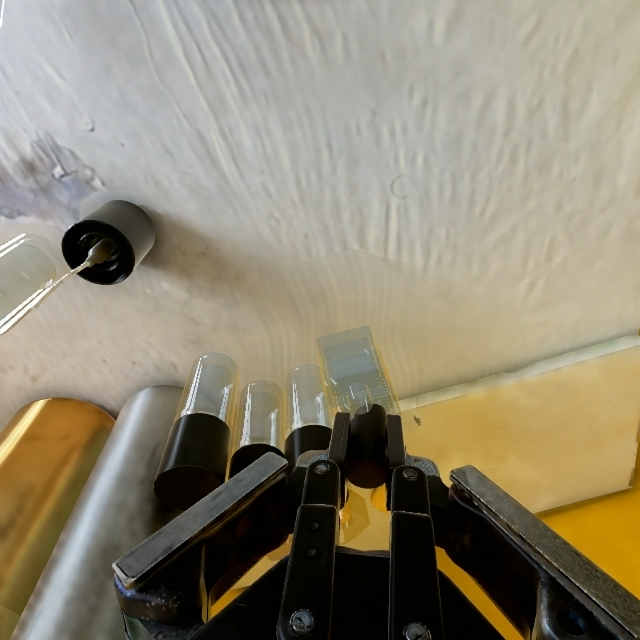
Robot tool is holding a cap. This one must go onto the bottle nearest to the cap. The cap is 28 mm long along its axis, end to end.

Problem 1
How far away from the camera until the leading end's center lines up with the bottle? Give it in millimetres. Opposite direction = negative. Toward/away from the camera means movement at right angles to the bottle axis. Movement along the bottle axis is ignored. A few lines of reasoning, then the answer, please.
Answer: Leading end at (367, 428), bottle at (361, 405)
Gap along the axis ≈ 17.1 mm
Pushed straight on, it lands at (361, 405)
Its miss has a component of 0.2 px further from the camera
Scale that way ≈ 1.43 px/mm
Offset = 0.2 / 1.43 = 0.1 mm
Answer: -0.1

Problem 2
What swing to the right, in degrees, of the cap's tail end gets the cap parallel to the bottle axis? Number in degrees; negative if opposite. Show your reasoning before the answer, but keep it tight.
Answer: Leading end at (367, 428)
20 mm back along its center line: (366, 461)
If it were straight, that would be at (375, 460)
The difference has a component of 8.7 px to the left
At about 2.22 px/mm, that's 8.7 / 2.22 = 3.9 mm
Its tail end leans asin(3.9 / 20) = 11° that way, so its leading end points to the right
Answer: 11

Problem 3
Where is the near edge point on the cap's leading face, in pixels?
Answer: (364, 414)

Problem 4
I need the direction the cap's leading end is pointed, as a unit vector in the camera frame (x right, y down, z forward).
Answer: [0.12, -0.51, 0.85]

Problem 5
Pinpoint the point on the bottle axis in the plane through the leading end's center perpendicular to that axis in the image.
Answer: (366, 428)
